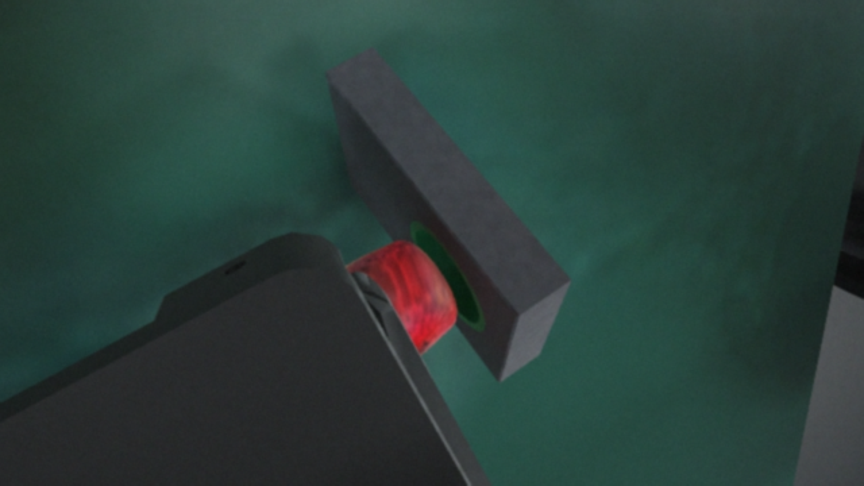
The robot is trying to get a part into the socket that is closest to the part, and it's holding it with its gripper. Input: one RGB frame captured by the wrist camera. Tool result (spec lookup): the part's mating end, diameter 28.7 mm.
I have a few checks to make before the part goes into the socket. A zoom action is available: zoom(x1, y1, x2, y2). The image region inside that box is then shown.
zoom(350, 70, 610, 330)
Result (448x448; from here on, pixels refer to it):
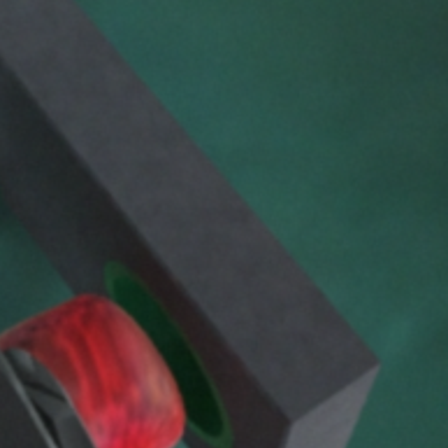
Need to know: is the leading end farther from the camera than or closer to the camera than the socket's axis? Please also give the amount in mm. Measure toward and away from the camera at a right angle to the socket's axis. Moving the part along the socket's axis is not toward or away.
closer, 15 mm
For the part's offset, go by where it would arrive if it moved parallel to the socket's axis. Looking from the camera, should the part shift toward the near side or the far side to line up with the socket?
Far side
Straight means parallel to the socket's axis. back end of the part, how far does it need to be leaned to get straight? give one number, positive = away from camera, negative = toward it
+5°
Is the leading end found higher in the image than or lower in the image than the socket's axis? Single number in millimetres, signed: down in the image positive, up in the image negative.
-2
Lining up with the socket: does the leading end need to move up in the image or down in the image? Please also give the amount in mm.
down, 2 mm
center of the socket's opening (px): (166, 356)
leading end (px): (139, 360)
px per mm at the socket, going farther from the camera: 1.4
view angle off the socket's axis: 77 degrees
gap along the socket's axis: 7 mm
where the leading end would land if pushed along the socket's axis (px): (178, 335)
